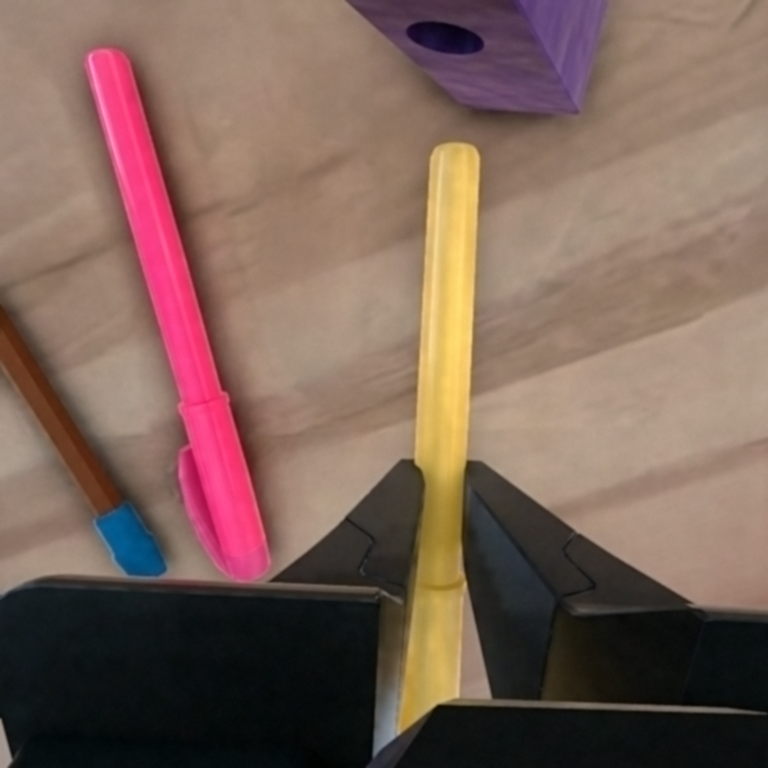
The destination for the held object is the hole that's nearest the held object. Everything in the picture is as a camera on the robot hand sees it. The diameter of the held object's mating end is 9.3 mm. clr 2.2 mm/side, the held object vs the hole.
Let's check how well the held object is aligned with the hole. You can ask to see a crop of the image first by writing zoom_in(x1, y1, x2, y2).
zoom_in(280, 0, 680, 400)
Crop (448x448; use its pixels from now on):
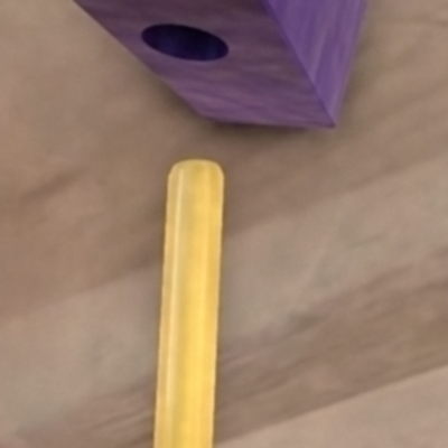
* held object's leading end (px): [196, 168]
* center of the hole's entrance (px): [184, 43]
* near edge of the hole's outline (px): [186, 25]
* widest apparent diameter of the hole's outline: 90 px
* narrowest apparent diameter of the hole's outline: 34 px
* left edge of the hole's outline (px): [140, 35]
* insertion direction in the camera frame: [0.18, -0.95, -0.25]
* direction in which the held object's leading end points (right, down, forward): [0.04, -1.00, -0.09]
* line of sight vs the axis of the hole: 72°
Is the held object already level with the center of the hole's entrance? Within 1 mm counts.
no
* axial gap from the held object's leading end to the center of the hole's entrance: 16.5 mm
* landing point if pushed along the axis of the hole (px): [218, 58]
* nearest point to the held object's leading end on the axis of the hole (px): [163, 157]
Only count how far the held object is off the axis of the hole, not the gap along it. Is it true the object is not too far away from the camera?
No
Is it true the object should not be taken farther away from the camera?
Yes
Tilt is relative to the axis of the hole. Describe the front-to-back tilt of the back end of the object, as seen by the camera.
Leaning toward the camera
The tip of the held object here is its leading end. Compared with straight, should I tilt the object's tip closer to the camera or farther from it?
Closer to the camera.
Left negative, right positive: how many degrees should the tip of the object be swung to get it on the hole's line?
9°
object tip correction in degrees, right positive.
9
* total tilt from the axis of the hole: 13°
